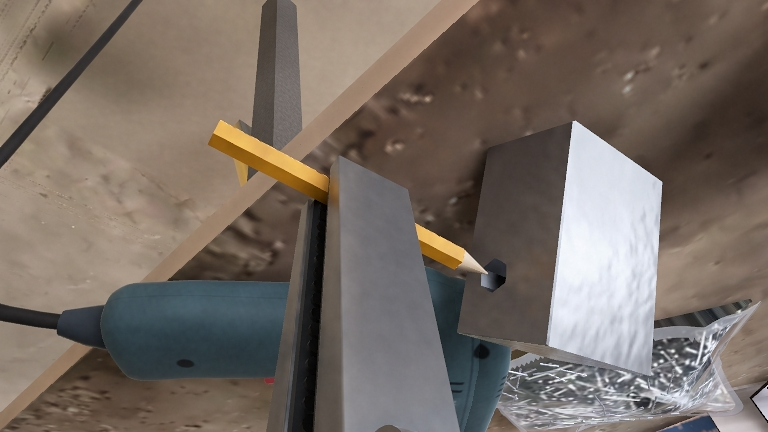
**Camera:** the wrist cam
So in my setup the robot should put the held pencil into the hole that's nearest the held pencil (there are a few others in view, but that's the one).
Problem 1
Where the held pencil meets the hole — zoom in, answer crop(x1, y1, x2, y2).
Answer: crop(410, 210, 550, 350)
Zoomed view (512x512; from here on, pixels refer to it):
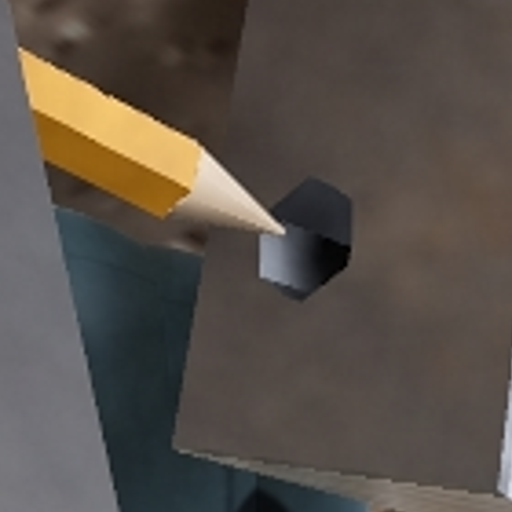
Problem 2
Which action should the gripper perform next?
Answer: Tilt the held pencil's back end 6° down in the image and 9° toward the camera, pivoting on its leading end. Shift the held pencil 1.6 mm away from the camera. Then guide it straight in.
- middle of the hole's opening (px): (305, 238)
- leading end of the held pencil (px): (282, 233)
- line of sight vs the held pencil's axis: 55°
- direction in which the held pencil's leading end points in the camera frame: [0.83, 0.43, 0.35]
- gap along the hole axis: 4.2 mm
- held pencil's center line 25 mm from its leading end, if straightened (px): (56, 147)
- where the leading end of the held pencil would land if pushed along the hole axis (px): (316, 246)
